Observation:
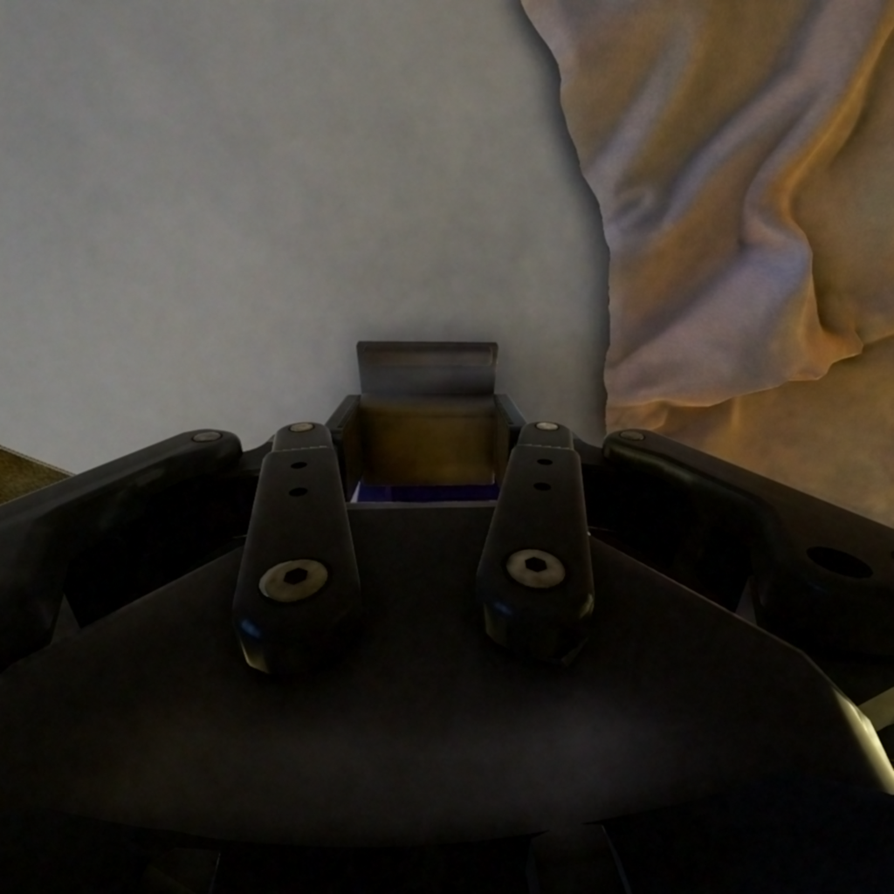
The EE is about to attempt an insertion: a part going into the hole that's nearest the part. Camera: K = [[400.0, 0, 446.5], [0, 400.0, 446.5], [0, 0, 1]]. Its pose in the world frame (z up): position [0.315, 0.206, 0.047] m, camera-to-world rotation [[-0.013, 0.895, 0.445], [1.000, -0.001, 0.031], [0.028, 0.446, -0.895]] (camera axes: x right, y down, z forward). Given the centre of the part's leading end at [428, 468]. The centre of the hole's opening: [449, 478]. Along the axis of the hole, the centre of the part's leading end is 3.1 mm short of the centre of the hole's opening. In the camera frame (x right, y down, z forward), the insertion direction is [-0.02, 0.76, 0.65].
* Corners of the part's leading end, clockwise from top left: [369, 452], [486, 451], [493, 486], [362, 488]
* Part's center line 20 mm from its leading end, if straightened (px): [427, 423]
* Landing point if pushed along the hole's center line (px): [428, 475]
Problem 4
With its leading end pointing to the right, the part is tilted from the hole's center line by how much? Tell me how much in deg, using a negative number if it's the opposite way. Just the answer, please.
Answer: -1
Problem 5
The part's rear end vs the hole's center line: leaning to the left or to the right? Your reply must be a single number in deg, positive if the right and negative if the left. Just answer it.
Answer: 1
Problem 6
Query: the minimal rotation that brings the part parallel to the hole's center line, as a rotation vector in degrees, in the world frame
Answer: [0, 5, 1]
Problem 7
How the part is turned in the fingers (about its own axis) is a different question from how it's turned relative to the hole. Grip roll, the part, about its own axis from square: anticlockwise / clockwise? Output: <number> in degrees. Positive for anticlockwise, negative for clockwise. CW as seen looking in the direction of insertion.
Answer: 1
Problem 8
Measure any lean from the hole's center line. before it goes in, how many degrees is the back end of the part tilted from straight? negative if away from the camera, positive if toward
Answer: -5°
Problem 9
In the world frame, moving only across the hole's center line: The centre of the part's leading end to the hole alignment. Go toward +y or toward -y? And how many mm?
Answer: 7.2 mm +y
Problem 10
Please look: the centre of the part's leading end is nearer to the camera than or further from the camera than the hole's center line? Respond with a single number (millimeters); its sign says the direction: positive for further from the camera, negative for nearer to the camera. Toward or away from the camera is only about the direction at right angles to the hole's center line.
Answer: 1.7
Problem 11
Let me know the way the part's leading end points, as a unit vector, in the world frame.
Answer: [0.99, -0.01, -0.16]
